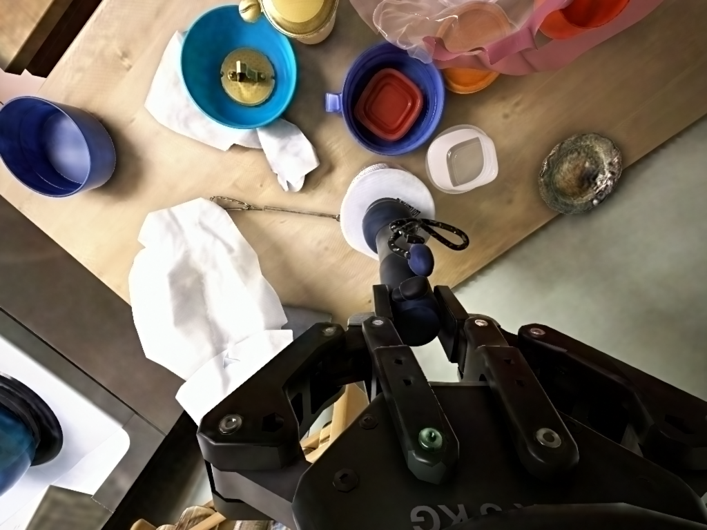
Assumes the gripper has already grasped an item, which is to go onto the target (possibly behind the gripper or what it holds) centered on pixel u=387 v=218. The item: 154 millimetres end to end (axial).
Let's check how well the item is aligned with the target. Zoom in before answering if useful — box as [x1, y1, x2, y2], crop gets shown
[280, 90, 490, 300]
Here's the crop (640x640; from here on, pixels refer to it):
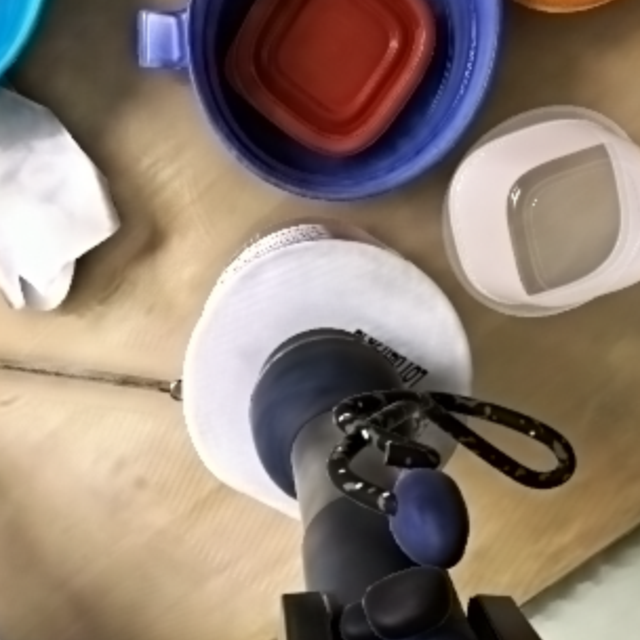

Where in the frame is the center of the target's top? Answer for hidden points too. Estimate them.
(327, 390)

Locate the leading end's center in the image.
(322, 393)

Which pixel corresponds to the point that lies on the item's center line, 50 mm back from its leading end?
(340, 459)

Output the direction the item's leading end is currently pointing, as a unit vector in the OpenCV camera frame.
[0.00, -0.45, 0.89]

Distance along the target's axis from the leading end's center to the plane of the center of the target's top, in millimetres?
Unclear from nearly end-on: probably 0 to 23 mm. A look from the side would help.

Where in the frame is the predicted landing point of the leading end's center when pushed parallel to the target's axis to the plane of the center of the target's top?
(321, 388)

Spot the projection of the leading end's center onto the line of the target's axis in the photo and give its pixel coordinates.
(328, 395)

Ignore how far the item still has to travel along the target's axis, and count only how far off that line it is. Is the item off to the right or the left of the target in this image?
The left

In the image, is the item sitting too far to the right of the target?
No

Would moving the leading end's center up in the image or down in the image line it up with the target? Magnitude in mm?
Down, 1 mm

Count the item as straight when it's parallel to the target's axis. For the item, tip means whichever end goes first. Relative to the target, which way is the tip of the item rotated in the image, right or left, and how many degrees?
Left, 2.0 degrees

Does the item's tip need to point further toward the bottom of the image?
Yes
